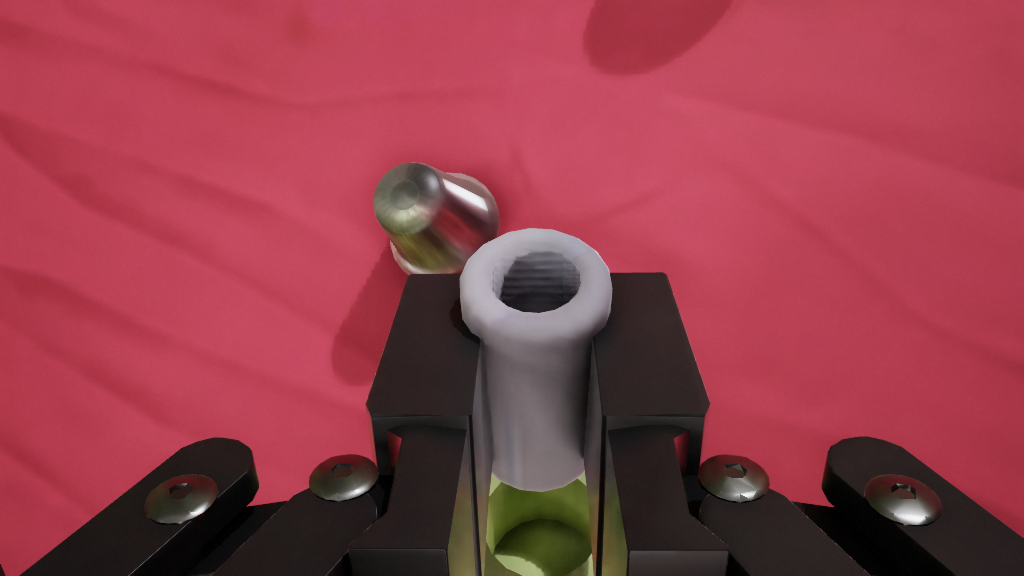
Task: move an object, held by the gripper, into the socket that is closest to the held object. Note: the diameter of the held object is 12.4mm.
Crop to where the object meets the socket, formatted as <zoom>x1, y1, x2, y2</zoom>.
<zoom>330, 136, 770, 576</zoom>
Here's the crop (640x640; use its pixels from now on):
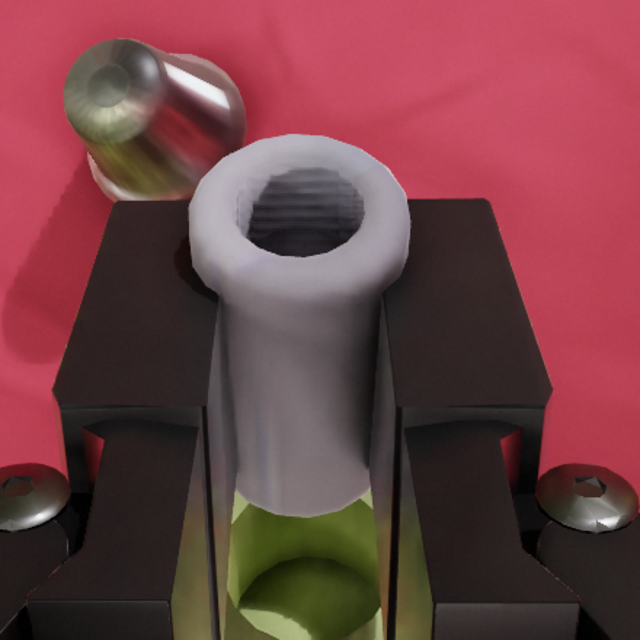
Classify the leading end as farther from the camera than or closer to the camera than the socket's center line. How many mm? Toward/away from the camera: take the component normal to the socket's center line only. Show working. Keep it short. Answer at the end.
Leading end at (301, 442), socket at (308, 559)
Gap along the axis ≈ 14.5 mm
Pushed straight in, it lands at (304, 538)
Its miss has a component of 21.4 px farther from the camera
Scale that way ≈ 11.91 px/mm
Offset = 21.4 / 11.91 = 1.8 mm
Final answer: 1.8 mm farther
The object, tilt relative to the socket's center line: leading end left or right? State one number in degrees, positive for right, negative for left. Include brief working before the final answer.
Leading end at (301, 442)
20 mm back along its center line: (299, 260)
If it were straight, that would be at (294, 264)
The difference has a component of 4.8 px right
At about 17.29 px/mm, that's 4.8 / 17.29 = 0.3 mm
Its back end leans asin(0.3 / 20) = 1° that way, so its leading end points left
Final answer: -1
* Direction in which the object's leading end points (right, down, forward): [0.03, 0.66, 0.75]
